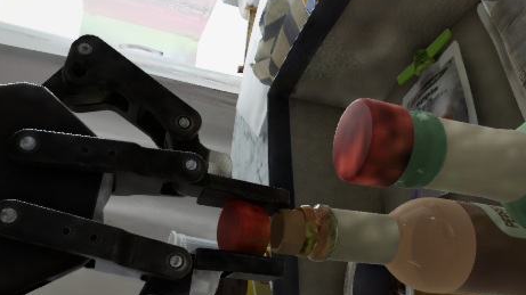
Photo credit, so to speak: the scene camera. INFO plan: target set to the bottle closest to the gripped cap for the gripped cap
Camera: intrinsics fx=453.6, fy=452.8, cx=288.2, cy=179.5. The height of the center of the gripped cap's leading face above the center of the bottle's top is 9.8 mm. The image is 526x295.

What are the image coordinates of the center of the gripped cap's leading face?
[255, 234]

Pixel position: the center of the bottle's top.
[276, 230]

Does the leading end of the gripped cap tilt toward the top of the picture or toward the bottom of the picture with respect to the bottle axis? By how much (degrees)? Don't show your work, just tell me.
5° down

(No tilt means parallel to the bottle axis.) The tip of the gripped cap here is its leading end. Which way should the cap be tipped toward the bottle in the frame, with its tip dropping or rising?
rising

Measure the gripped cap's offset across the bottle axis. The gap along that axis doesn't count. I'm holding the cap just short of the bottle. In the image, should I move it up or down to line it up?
up

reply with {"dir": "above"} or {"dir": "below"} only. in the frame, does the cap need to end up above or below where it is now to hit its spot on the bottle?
{"dir": "above"}

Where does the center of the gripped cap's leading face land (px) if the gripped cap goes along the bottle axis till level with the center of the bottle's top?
[276, 236]

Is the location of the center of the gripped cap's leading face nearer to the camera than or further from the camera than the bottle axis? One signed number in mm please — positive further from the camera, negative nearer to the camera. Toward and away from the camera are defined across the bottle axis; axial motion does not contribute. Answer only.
0

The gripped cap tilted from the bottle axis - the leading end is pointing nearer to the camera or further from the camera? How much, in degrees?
13° further

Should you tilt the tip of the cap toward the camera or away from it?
toward
